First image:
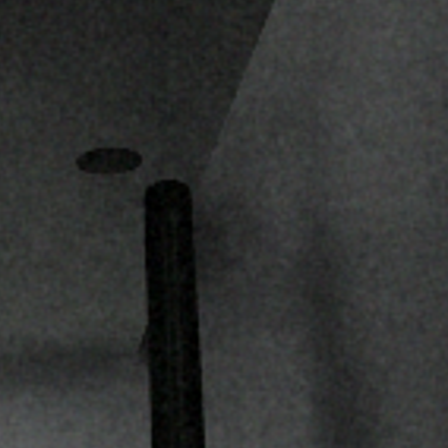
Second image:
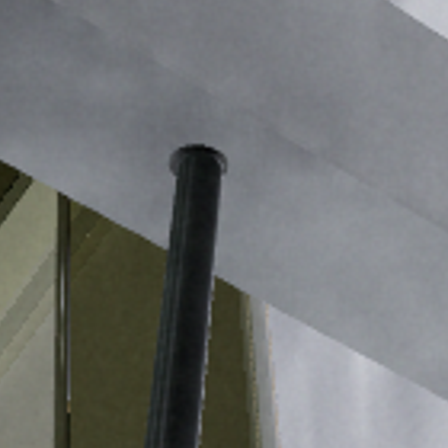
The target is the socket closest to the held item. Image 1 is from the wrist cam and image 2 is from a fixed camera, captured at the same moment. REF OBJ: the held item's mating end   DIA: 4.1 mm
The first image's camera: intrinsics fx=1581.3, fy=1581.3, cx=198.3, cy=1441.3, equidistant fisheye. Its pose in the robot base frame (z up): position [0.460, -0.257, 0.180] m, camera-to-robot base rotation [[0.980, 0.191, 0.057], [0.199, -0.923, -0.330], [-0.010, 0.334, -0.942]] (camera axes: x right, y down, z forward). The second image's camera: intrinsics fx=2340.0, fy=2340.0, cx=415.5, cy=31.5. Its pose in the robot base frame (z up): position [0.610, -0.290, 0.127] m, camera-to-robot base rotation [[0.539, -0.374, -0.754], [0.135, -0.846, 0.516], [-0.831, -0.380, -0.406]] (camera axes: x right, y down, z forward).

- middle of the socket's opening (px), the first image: (109, 161)
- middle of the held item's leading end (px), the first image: (167, 184)
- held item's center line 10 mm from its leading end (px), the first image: (171, 289)
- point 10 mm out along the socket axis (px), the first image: (113, 263)
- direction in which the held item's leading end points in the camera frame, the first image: [-0.04, -0.95, -0.32]
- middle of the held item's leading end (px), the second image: (201, 159)
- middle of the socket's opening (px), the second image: (198, 164)
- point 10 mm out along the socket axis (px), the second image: (190, 253)
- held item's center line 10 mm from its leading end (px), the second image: (191, 251)
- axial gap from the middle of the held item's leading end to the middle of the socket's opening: 3.6 mm
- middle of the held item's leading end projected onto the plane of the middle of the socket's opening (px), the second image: (204, 127)
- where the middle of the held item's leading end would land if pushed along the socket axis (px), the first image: (165, 147)
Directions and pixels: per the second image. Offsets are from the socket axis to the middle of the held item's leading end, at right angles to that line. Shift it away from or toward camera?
Away
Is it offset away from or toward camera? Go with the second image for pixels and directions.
Toward
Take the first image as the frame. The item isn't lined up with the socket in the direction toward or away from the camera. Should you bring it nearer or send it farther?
Farther
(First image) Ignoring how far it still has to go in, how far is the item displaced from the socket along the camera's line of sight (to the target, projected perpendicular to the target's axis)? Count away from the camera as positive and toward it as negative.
-2.2 mm
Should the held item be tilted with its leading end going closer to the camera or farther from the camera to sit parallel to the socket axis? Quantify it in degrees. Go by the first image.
1° closer
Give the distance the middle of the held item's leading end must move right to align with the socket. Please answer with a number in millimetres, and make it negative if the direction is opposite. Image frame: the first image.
-4.5
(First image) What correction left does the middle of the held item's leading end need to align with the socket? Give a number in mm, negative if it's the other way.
4.5
